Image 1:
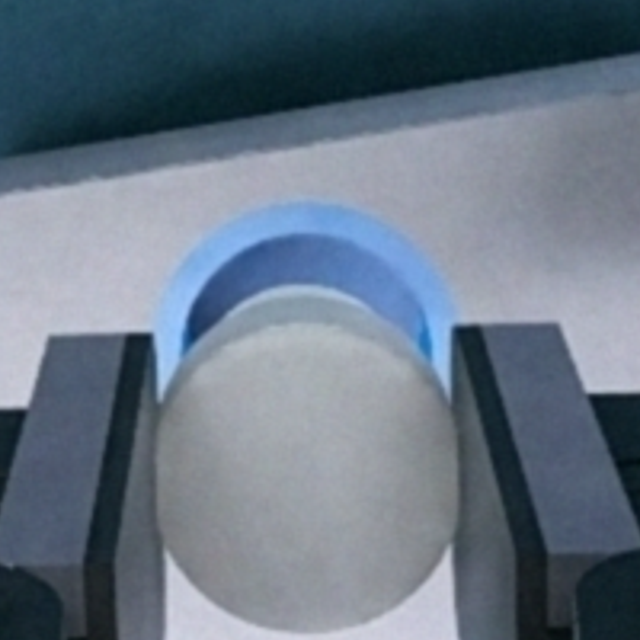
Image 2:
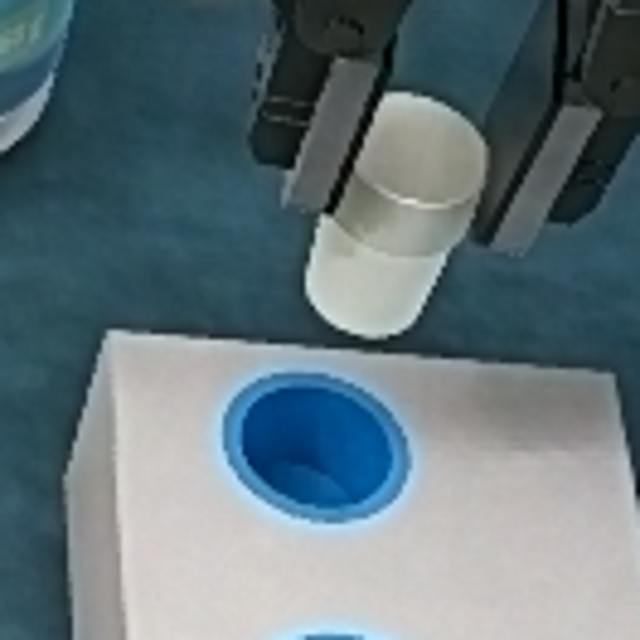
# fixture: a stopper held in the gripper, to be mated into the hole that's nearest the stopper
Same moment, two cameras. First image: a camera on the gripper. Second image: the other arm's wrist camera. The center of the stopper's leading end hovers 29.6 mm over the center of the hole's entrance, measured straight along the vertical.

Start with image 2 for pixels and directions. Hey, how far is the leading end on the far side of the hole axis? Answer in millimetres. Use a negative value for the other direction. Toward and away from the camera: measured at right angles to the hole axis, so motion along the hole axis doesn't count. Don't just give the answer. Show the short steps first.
Leading end at (362, 294), hole at (316, 445)
Gap along the axis ≈ 29.6 mm
Pushed straight in, it lands at (314, 428)
Its miss has a component of 16.0 px away from the camera
Scale that way ≈ 5.17 px/mm
Offset = 16.0 / 5.17 = 3.1 mm
Final answer: 3.1
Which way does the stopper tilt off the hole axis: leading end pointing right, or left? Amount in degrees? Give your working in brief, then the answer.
Leading end at (362, 294)
30 mm back along its center line: (416, 146)
If it were straight, that would be at (415, 147)
The difference has a component of 0.8 px right
At about 7.53 px/mm, that's 0.8 / 7.53 = 0.1 mm
Its tail end leans asin(0.1 / 30) = 0° that way
Final answer: 0 deg
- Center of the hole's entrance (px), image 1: (306, 358)
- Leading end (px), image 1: (301, 389)
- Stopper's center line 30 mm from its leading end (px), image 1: (306, 481)
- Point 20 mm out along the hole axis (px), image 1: (308, 405)
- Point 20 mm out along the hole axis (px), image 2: (348, 357)
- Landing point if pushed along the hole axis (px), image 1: (299, 322)
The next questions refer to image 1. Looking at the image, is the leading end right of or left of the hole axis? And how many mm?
Left, 0.6 mm
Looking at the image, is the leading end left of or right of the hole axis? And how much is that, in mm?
Left, 0.6 mm
